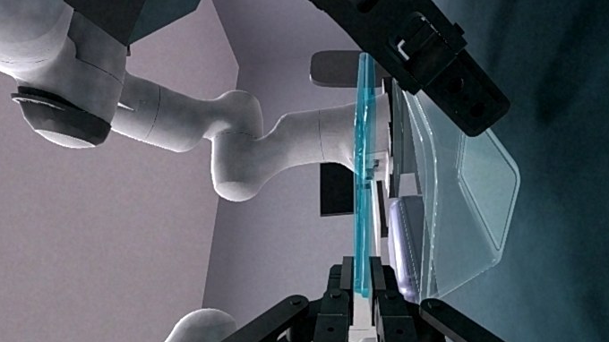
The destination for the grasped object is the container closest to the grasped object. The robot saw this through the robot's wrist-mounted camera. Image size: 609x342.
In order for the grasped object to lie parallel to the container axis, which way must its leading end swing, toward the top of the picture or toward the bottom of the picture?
up

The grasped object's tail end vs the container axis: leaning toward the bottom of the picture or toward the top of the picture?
up

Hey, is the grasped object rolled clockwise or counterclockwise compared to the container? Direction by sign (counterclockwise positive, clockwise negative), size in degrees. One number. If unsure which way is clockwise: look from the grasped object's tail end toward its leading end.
1

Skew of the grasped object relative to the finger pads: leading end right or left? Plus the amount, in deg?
88° right

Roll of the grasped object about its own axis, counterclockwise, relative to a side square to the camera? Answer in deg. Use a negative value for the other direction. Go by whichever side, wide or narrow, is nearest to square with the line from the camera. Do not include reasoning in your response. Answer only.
-29

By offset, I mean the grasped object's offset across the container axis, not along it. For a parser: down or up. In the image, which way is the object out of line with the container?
up

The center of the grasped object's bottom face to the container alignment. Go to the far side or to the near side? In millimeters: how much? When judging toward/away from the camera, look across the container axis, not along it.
Unclear from this view: somewhere between 4.0 mm to the near side and 19.0 mm to the far side. A closer look or another angle would help.
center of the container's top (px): [405, 180]
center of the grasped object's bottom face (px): [371, 169]
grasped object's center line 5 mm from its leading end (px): [363, 169]
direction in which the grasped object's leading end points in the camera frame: [0.99, 0.02, -0.14]
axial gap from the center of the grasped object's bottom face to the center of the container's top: 21.3 mm
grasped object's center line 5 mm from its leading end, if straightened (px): [363, 169]
